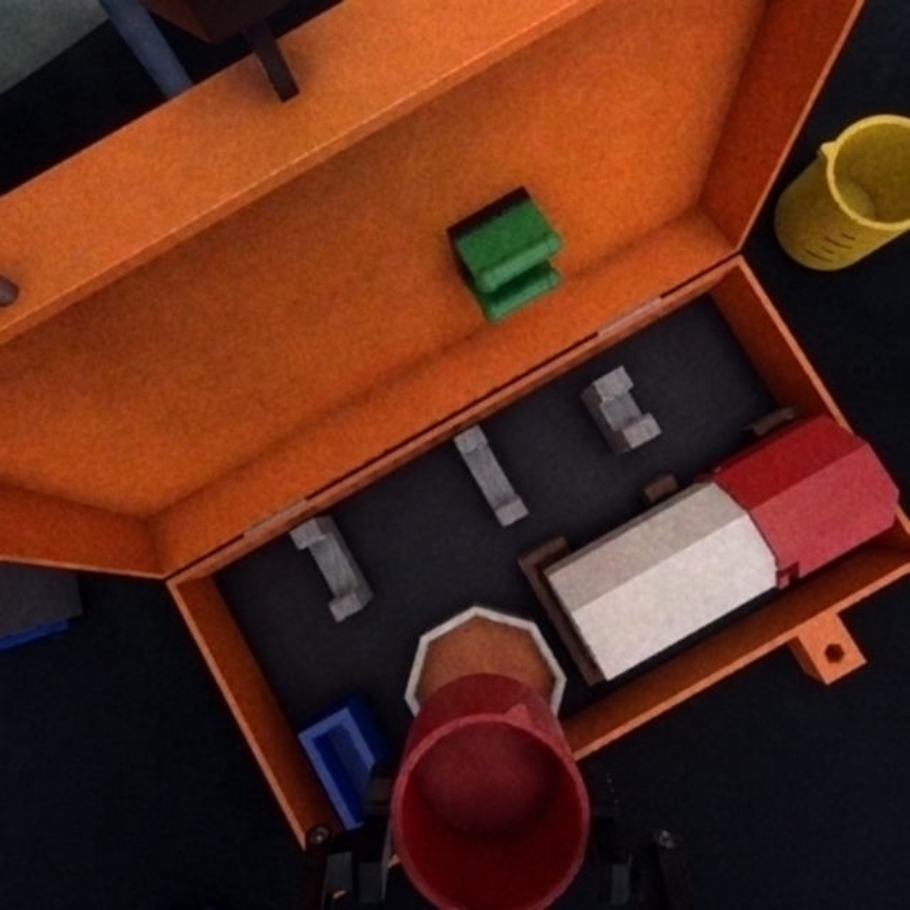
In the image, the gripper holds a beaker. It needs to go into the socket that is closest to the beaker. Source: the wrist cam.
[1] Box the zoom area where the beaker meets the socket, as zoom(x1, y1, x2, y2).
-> zoom(330, 480, 710, 860)
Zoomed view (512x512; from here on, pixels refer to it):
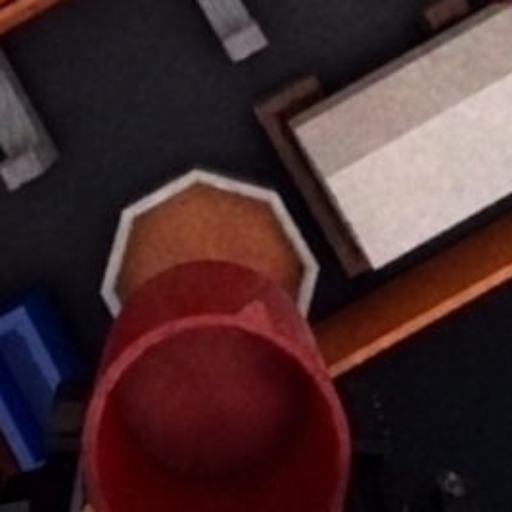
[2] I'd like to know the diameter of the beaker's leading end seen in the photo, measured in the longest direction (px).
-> 225
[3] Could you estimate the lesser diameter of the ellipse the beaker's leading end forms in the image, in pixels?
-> 213
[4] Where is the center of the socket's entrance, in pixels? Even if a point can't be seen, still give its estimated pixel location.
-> (209, 280)
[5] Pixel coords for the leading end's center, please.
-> (210, 369)
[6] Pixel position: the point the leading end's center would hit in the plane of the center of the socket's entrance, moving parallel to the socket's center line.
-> (208, 300)
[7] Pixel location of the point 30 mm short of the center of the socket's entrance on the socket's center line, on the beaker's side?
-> (210, 315)
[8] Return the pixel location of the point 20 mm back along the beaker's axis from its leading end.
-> (212, 405)
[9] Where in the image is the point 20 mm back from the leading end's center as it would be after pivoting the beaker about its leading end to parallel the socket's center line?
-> (211, 407)
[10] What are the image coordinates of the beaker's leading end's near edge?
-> (206, 259)
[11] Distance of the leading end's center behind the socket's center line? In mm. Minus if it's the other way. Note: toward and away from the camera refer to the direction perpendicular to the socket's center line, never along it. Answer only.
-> 6.2
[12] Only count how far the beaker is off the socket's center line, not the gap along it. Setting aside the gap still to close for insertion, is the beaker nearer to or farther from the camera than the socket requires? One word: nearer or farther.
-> farther
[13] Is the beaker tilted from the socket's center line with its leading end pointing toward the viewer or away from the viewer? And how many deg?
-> 2° away
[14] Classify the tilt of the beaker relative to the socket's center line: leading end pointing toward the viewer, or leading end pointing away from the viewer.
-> away
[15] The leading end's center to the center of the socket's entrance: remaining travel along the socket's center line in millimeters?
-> 50.8 mm
